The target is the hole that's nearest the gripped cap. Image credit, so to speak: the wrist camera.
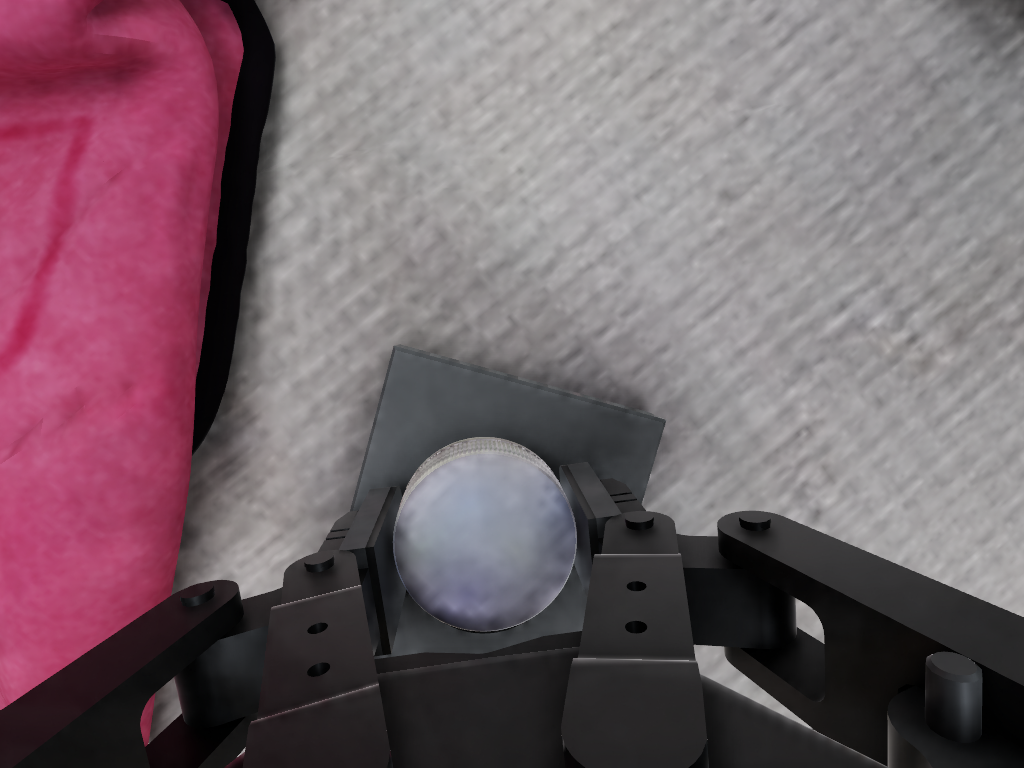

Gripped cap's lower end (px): (484, 519)
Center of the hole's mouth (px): (486, 558)
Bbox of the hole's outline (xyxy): [407, 481, 563, 633]
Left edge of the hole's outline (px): (407, 569)
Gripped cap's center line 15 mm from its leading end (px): (485, 539)
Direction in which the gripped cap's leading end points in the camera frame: [-0.07, -0.07, 0.99]
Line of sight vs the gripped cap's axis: 17°
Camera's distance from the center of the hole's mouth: 16.8 cm

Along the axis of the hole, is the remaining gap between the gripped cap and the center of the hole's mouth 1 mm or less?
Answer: No
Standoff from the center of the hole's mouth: 12.3 mm
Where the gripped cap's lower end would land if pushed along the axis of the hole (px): (482, 505)

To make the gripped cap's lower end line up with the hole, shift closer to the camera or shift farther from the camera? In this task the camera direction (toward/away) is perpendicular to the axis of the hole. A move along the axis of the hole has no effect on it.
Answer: Farther

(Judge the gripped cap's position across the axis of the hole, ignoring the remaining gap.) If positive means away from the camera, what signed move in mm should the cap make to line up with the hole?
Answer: +14.2 mm

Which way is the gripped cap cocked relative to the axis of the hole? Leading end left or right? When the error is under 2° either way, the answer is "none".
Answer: none
